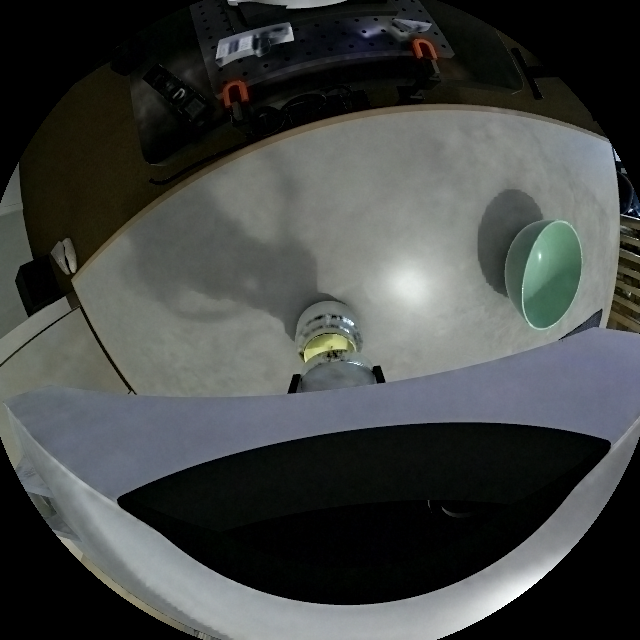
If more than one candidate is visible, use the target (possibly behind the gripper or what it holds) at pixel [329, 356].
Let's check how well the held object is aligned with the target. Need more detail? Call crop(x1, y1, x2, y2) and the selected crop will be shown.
crop(260, 260, 420, 420)
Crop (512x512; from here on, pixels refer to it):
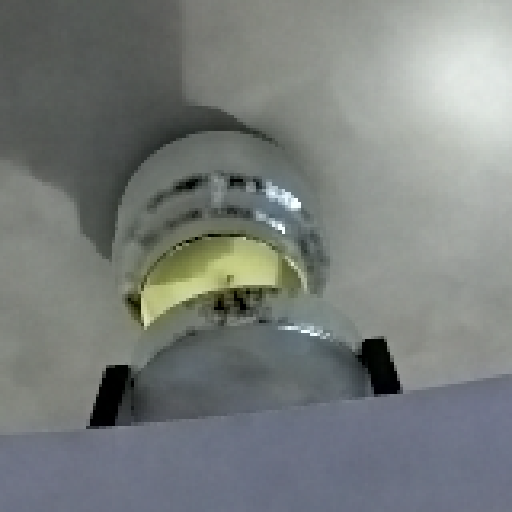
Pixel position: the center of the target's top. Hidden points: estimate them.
(223, 308)
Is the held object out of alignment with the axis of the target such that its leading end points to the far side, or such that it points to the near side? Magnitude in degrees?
Near side, 11 deg
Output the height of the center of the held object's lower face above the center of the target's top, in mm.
48 mm
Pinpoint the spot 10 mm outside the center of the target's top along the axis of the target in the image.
(224, 326)
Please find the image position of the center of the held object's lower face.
(248, 367)
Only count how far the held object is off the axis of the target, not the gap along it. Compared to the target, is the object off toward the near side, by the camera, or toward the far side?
Toward the near side, 13 mm.
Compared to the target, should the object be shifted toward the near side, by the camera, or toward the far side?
Toward the far side, 13 mm.
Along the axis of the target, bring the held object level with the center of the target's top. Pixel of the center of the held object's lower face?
(241, 273)
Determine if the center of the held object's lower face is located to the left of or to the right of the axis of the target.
Right
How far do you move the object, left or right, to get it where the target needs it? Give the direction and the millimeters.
6 mm left
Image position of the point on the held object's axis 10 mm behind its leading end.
(250, 396)
